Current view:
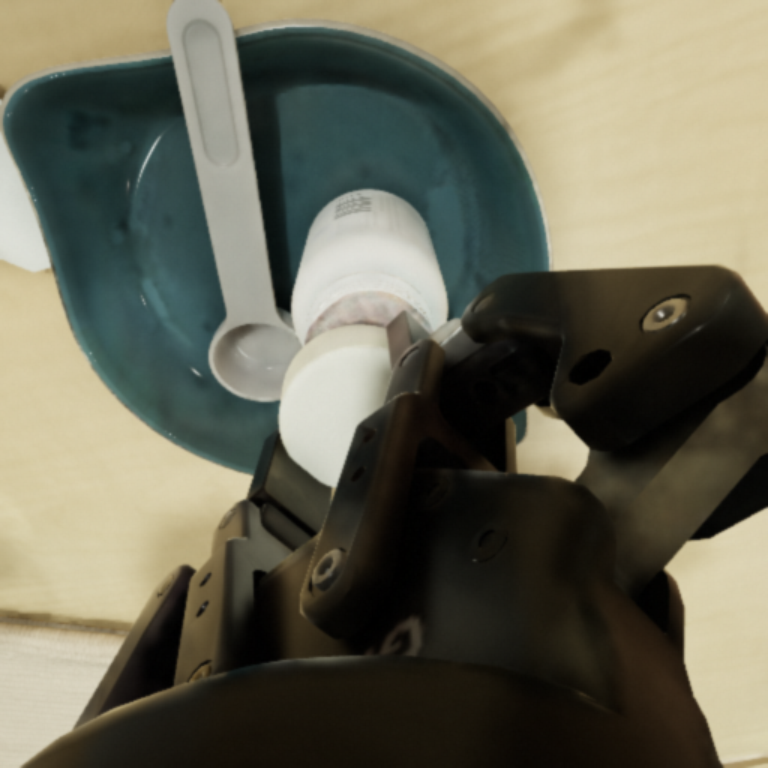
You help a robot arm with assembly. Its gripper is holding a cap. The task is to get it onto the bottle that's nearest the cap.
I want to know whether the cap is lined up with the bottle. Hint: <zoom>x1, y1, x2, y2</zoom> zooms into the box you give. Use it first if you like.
<zoom>230, 230, 510, 510</zoom>
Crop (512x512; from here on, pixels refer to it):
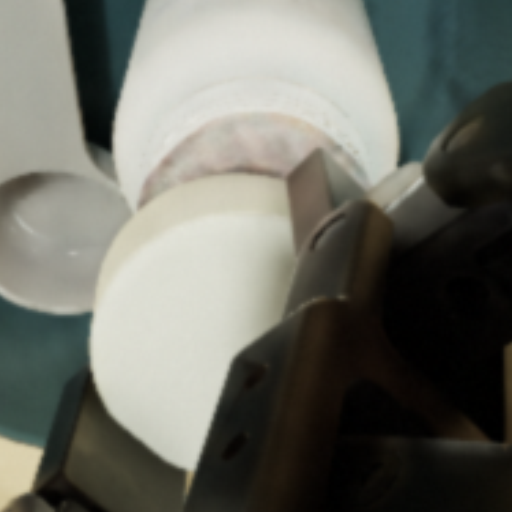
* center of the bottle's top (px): (257, 224)
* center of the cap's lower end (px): (236, 304)
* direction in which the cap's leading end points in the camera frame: [-0.08, -0.41, 0.91]
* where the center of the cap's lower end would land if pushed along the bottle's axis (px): (236, 291)
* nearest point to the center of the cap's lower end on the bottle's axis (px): (257, 236)

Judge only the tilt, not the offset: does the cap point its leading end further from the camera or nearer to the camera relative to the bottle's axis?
further

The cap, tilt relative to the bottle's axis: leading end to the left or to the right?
left

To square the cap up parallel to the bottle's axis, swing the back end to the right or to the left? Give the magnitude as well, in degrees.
left, 3°

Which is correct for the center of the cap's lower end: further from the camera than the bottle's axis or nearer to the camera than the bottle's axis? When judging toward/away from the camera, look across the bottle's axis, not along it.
further

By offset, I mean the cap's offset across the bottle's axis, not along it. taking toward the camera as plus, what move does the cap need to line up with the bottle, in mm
+12.3 mm
